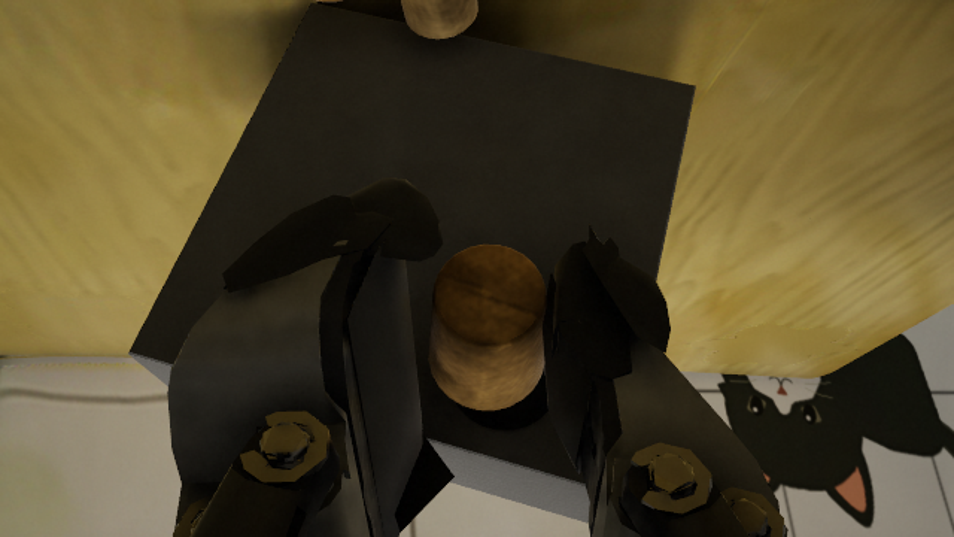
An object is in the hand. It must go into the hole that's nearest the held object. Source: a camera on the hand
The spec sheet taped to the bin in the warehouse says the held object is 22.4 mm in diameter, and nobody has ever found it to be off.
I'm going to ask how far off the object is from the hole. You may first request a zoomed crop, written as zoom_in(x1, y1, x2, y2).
zoom_in(310, 240, 590, 520)
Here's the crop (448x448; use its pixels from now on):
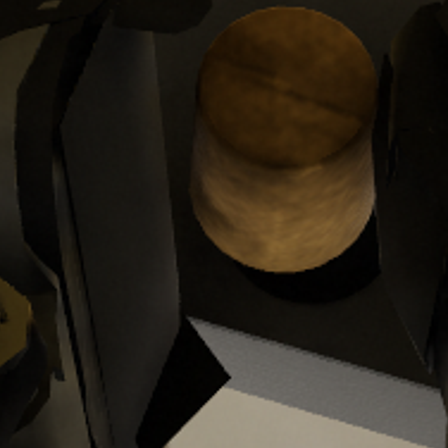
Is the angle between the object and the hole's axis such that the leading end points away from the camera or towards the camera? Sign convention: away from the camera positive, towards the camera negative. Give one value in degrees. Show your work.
If it were straight, the object would be seen about 20° from end-on
It's seen about 18° from end-on
Its tail end leans 20 - 18 = 2° towards the camera, so its leading end points away from the camera
Answer: 2
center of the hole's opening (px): [310, 215]
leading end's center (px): [282, 182]
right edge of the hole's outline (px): [401, 220]
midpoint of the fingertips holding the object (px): [282, 61]
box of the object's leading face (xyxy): [189, 95, 375, 273]
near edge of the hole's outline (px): [306, 304]
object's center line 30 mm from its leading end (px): [287, 86]
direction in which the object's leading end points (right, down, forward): [0.00, 0.41, 0.91]
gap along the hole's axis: 12.5 mm
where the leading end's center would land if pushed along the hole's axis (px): [282, 214]
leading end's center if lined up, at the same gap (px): [313, 182]
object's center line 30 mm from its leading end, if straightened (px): [285, 78]
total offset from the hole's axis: 3.7 mm
